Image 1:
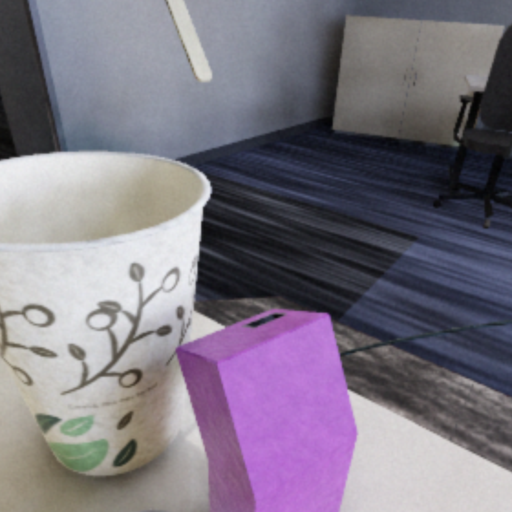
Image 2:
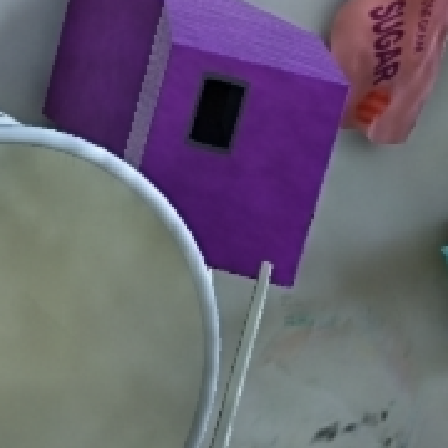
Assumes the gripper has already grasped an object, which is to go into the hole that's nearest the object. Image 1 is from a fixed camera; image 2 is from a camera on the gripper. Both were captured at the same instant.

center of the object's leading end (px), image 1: (205, 80)
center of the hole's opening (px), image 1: (264, 320)
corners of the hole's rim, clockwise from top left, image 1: (244, 325), (273, 313), (284, 314), (255, 327)
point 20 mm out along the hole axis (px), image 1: (249, 262)
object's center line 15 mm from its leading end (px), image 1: (188, 37)
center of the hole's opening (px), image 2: (217, 113)
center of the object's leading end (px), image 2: (263, 280)
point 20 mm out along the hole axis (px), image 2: (226, 147)
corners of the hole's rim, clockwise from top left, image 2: (206, 77), (245, 87), (228, 149), (189, 139)
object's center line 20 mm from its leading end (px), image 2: (246, 346)
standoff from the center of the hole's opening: 79.0 mm
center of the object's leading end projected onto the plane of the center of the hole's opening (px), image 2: (216, 104)
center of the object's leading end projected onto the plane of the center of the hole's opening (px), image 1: (267, 318)
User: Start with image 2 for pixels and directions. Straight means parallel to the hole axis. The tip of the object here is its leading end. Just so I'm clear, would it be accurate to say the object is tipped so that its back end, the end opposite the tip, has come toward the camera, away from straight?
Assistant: Yes
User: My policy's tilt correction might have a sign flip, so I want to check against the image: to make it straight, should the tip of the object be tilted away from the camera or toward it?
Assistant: The tip should be tilted toward the camera.
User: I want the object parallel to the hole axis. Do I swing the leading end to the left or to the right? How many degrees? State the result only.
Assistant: 10° left
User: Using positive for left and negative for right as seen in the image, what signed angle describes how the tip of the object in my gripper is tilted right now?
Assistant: -10°
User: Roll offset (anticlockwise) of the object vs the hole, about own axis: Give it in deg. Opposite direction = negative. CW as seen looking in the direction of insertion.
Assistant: 4
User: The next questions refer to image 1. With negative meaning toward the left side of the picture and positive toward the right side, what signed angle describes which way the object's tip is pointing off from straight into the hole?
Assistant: +6°
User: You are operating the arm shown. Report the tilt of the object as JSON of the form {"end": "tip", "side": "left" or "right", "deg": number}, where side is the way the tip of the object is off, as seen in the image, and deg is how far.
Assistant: {"end": "tip", "side": "right", "deg": 6}
